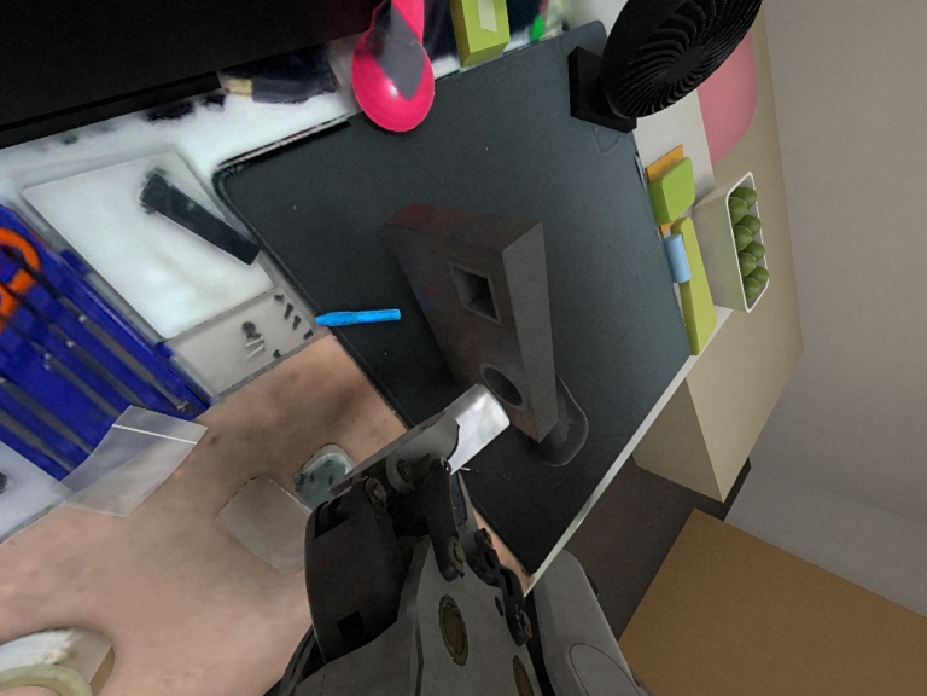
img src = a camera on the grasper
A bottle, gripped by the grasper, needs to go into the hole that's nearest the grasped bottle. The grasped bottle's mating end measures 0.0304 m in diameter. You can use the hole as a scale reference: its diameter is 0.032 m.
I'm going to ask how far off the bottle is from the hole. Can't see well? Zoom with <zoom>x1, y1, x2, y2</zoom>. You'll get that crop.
<zoom>460, 320, 590, 450</zoom>
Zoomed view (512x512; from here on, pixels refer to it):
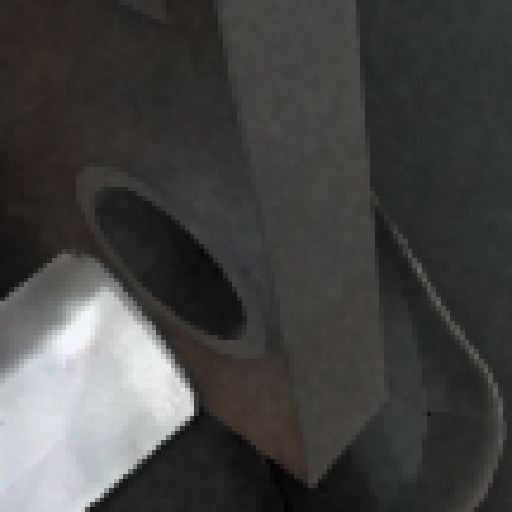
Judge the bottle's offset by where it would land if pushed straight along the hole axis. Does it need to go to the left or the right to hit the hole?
left
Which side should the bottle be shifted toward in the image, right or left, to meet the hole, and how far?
Left, 3.0 mm
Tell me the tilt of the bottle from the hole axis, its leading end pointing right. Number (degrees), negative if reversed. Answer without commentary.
+5
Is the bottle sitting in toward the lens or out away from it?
in
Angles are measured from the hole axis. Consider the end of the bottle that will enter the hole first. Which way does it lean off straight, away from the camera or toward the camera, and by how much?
Toward the camera, 8°
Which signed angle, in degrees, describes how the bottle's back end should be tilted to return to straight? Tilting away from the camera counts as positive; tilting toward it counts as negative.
-8°
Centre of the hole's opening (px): [166, 263]
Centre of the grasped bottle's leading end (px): [137, 320]
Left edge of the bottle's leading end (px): [77, 247]
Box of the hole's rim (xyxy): [92, 184, 246, 340]
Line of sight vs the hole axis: 70°
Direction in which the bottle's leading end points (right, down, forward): [0.78, -0.60, 0.18]
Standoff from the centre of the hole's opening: 11.4 mm
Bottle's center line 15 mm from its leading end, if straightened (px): [68, 390]
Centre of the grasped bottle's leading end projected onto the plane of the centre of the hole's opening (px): [186, 270]
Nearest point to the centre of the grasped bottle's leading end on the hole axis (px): [117, 312]
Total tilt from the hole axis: 10°
